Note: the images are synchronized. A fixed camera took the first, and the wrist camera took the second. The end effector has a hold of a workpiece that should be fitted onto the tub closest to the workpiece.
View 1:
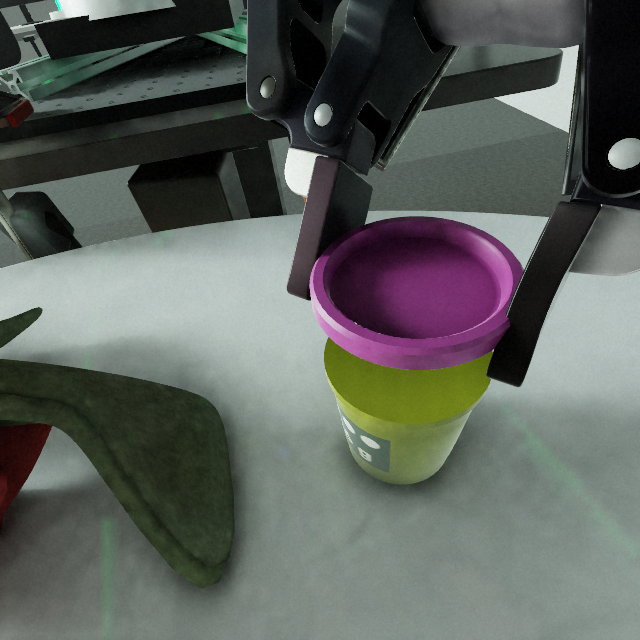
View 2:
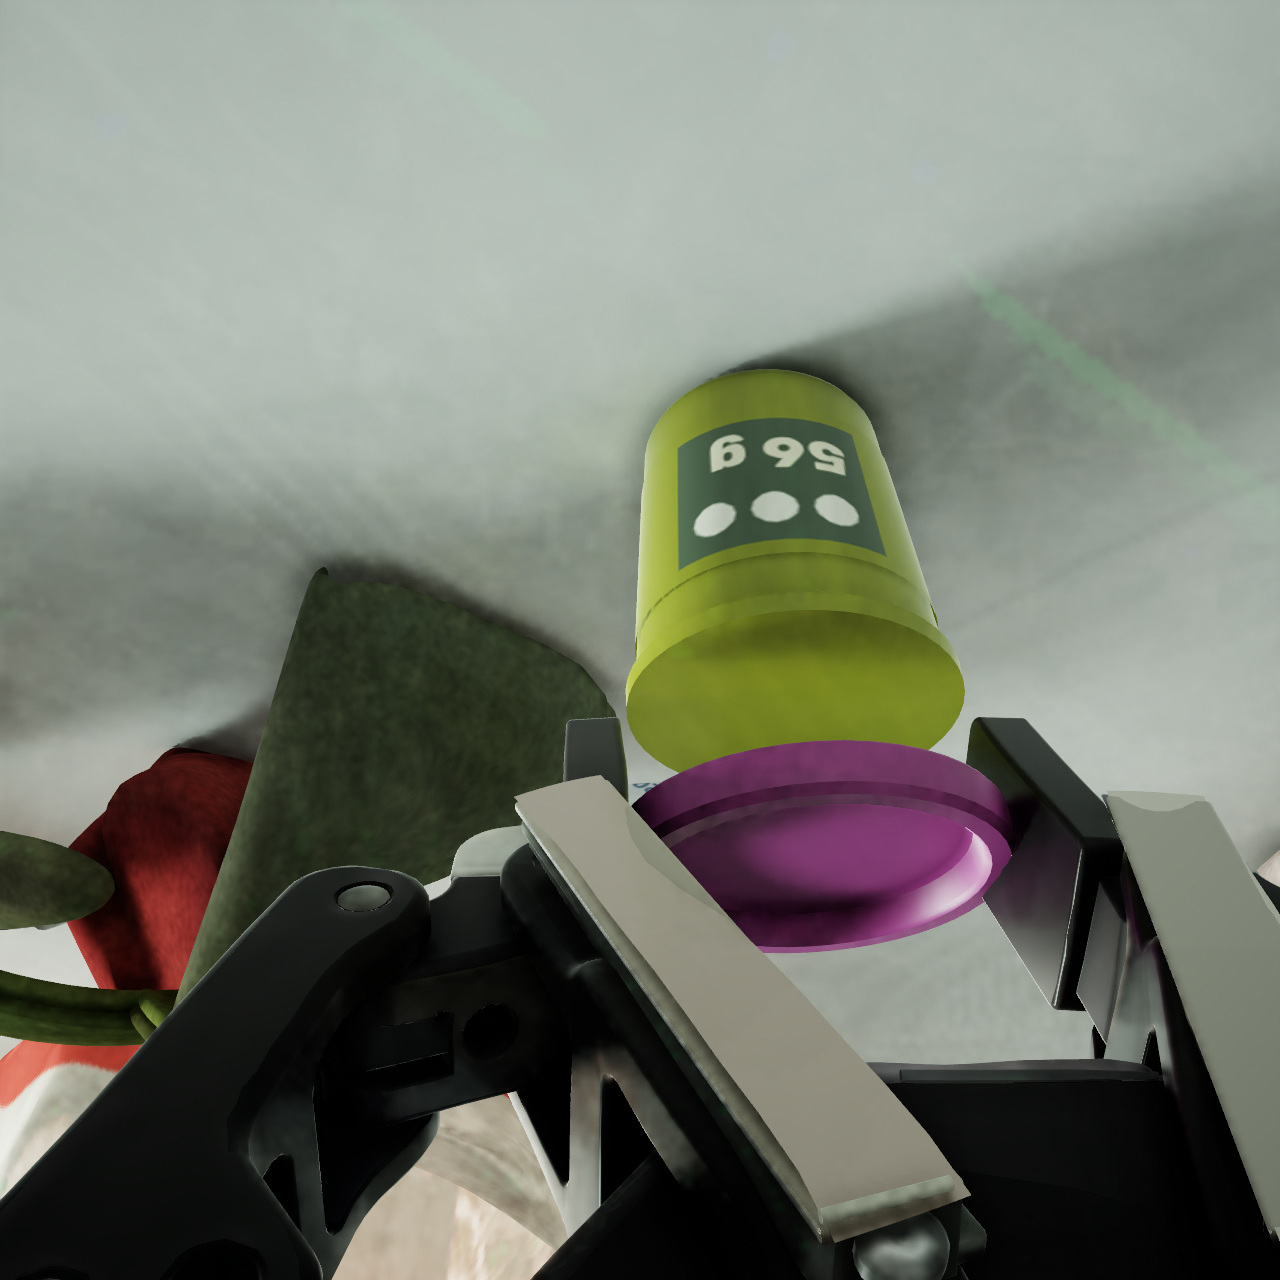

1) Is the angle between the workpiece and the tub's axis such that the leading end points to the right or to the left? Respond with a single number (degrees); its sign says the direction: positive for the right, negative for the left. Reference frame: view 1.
-1.0
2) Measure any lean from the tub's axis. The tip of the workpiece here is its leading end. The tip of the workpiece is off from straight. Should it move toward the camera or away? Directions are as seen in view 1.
toward
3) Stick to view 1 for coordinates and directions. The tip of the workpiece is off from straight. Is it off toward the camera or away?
away
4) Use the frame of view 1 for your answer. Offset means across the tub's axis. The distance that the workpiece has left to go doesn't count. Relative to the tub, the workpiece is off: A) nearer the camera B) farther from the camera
B
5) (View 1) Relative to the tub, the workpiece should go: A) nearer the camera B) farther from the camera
A
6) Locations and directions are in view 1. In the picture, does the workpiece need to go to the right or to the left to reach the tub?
It needs to go to the left.
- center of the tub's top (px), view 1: (405, 350)
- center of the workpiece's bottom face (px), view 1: (411, 290)
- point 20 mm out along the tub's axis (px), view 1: (407, 296)
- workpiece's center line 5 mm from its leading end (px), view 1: (412, 274)
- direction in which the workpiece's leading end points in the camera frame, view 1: [0.12, 0.70, 0.71]
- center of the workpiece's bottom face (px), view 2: (808, 836)
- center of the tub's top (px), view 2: (794, 710)
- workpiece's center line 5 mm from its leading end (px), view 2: (812, 873)
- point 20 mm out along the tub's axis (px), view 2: (805, 841)
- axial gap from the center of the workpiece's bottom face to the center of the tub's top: 20 mm
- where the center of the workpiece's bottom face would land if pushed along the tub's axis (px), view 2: (796, 702)
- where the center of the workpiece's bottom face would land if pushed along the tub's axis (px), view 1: (408, 345)
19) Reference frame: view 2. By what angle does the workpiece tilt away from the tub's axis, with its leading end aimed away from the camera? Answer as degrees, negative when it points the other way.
-1.3
